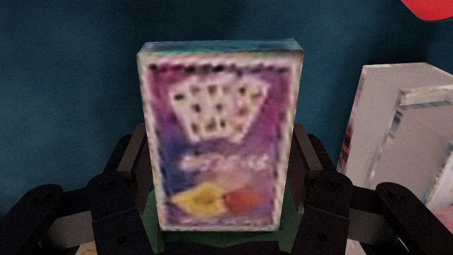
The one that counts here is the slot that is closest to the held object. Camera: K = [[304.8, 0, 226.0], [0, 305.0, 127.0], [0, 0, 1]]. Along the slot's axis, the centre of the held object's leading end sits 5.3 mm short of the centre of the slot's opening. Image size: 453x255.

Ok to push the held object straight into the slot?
No. Swing the held object's tail end 7° to the left and 3° toward the viewer, pivoting on its leading end. Turn it 10° anticlockwise, as seen from its tail end. Then guide it straight in.
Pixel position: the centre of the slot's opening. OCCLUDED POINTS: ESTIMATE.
[218, 226]
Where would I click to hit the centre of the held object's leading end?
[220, 219]
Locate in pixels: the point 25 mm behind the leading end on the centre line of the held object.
[220, 183]
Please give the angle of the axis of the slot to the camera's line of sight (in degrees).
39
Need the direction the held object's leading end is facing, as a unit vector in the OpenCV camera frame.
[-0.01, 0.87, 0.50]
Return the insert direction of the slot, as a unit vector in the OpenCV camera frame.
[0.11, 0.83, 0.55]
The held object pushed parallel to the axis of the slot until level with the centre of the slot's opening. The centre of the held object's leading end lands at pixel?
[221, 225]
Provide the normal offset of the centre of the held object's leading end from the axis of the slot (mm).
2
